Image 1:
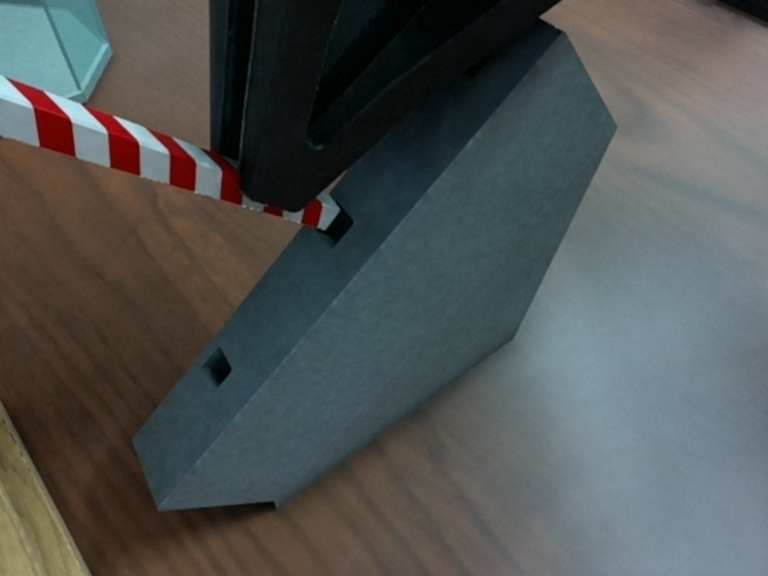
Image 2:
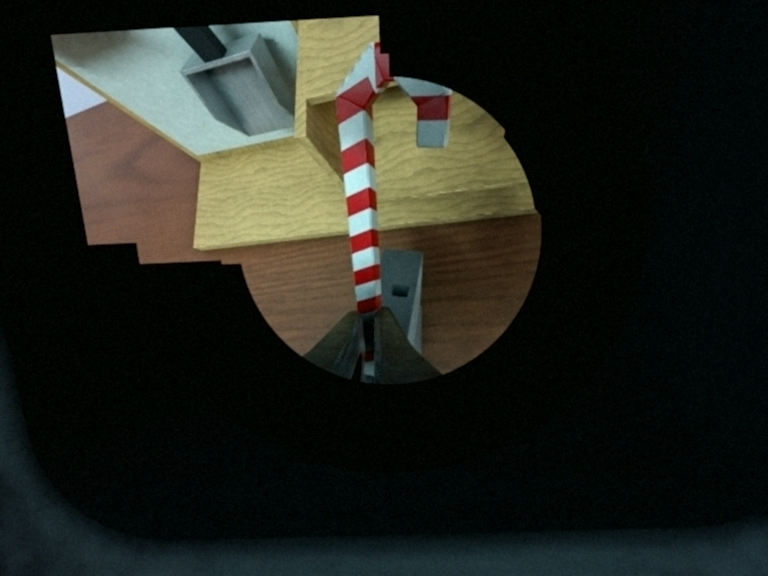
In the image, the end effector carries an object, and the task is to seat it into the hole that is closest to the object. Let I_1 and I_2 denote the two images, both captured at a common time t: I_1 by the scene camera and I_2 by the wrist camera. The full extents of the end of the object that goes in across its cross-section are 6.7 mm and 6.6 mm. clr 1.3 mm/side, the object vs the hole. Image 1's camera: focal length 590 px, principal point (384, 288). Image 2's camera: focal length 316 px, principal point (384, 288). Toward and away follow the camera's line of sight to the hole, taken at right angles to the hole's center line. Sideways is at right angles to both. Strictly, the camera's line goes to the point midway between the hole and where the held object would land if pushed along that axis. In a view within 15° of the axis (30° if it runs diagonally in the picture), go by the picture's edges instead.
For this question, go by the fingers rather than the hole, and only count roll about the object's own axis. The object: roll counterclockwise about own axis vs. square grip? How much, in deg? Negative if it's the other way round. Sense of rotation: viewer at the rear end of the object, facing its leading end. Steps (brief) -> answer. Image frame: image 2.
Across its leading end, its midline runs from (365, 368) to (382, 371)
Square in the fingers, that would run from (365, 369) to (382, 369)
So it's rolled about 14° clockwise
=> -14
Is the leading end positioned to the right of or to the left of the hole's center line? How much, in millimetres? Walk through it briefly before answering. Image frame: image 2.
Leading end at (374, 369), hole at (379, 373)
Gap along the axis ≈ 6.1 mm
Pushed straight in, it lands at (374, 378)
Its miss has a component of 5.0 px left
Scale that way ≈ 2.54 px/mm
Offset = 5.0 / 2.54 = 2.0 mm
=> Left, 2.0 mm
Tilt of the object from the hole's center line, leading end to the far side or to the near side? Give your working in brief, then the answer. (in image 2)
Leading end at (374, 369)
50 mm back along its center line: (365, 251)
If it were straight, that would be at (365, 261)
The difference has a component of 11.5 px to the far side
At about 1.99 px/mm, that's 11.5 / 1.99 = 5.8 mm
Its rear end leans asin(5.8 / 50) = 7° that way, so its leading end points to the near side
=> Near side
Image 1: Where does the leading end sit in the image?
(327, 212)
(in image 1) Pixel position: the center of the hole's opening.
(333, 225)
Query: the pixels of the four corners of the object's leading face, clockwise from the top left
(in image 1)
(328, 193), (341, 210), (325, 231), (313, 214)
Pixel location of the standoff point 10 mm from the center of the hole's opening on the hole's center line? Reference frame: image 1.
(307, 211)
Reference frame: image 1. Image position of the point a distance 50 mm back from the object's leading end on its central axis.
(126, 146)
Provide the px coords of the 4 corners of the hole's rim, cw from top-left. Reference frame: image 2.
(370, 362), (393, 365), (389, 385), (365, 382)
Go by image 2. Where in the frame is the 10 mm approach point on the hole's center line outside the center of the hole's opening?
(378, 358)
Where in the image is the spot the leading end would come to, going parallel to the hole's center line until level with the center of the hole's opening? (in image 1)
(342, 220)
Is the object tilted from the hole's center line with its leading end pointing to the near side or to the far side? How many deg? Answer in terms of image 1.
0 degrees
